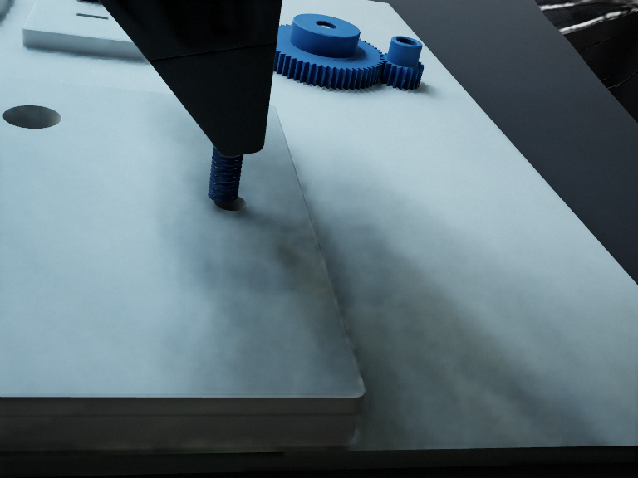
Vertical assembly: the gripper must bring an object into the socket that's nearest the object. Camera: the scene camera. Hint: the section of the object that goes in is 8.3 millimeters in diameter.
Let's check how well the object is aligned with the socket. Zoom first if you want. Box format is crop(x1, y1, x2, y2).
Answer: crop(170, 140, 270, 240)
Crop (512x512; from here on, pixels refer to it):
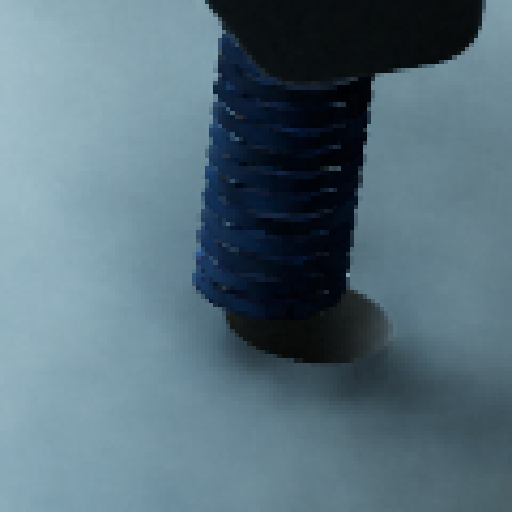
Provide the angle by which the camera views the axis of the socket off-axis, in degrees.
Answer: 59.7
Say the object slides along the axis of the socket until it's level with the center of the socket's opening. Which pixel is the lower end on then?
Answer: (265, 321)
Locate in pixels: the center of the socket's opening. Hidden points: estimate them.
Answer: (309, 317)
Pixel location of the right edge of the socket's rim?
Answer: (390, 329)
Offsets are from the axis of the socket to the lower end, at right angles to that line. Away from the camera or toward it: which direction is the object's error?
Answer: Toward the camera.
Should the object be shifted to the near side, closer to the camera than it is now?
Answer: No
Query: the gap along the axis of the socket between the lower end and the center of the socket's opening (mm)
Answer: 2.3
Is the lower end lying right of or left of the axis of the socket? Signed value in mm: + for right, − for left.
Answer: -2.3
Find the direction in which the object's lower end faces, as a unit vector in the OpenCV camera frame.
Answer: [-0.18, 0.83, 0.53]
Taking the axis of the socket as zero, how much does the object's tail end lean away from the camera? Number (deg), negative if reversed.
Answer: -0.1
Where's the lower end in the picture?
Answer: (270, 284)
